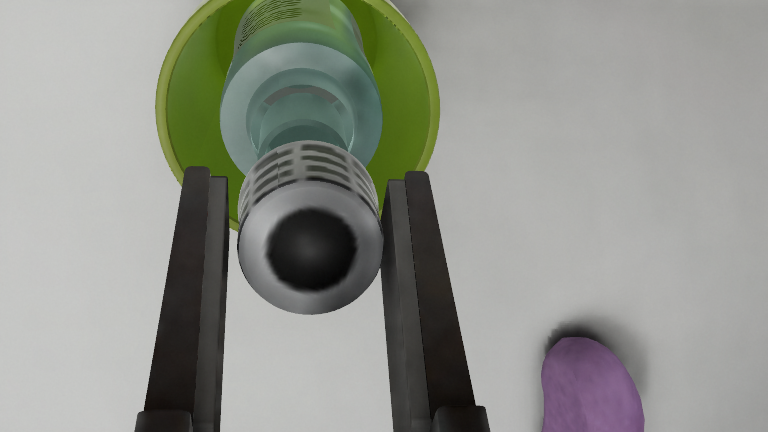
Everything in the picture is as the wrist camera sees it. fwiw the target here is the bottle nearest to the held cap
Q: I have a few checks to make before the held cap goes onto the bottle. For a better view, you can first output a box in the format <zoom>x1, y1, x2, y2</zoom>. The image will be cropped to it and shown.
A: <zoom>190, 40, 480, 330</zoom>
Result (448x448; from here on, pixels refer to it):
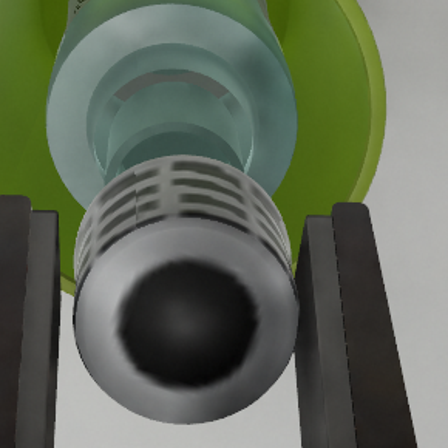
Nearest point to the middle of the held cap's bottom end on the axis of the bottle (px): [179, 245]

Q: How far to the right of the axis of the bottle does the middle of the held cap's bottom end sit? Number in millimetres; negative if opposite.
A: 0
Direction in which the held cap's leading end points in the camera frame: [-0.10, -0.32, 0.94]

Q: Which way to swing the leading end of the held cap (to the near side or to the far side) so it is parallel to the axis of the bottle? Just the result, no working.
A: Near side

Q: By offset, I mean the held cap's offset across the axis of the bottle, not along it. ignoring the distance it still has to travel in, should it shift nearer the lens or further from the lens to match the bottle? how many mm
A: nearer the lens, 2 mm

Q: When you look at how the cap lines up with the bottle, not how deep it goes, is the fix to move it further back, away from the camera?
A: No
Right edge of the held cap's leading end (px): [289, 252]
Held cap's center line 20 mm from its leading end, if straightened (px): [187, 327]
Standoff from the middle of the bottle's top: 21 mm
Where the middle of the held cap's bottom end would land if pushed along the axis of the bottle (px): [179, 203]

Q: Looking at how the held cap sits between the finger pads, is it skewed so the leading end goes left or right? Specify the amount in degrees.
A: Right, 1 degree
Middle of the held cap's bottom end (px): [183, 259]
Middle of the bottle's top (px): [175, 190]
